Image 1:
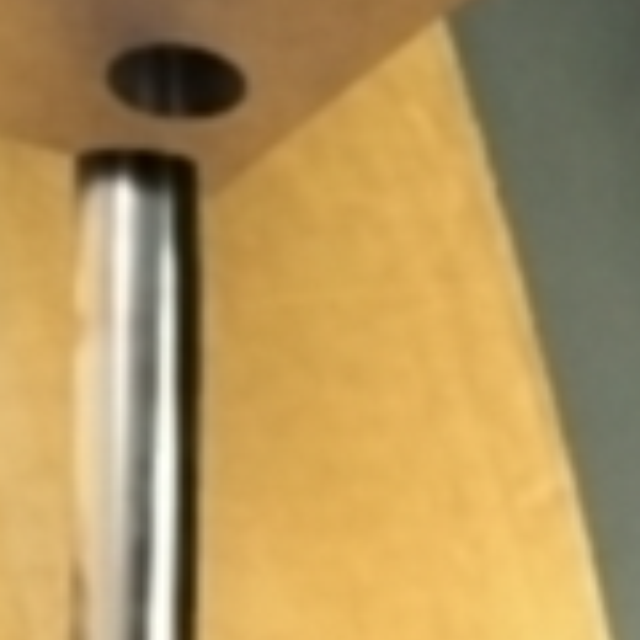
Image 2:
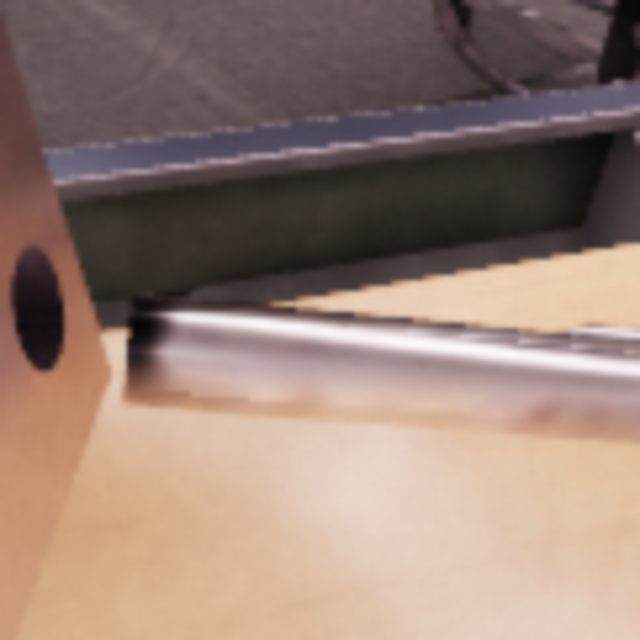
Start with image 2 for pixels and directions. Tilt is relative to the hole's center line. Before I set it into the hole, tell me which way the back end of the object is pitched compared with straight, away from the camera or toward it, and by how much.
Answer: Away from the camera by 16.2°

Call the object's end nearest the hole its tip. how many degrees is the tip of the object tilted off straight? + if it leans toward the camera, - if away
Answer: +16.2°

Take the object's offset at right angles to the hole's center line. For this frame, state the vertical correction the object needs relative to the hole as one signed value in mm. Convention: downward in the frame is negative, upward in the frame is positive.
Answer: +3.2 mm

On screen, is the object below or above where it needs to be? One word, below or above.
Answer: below

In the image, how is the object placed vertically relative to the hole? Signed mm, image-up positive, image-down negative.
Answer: -3.2 mm

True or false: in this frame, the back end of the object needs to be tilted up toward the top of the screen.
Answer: True

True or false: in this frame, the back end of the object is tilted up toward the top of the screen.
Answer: False

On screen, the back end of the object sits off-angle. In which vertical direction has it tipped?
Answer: Down
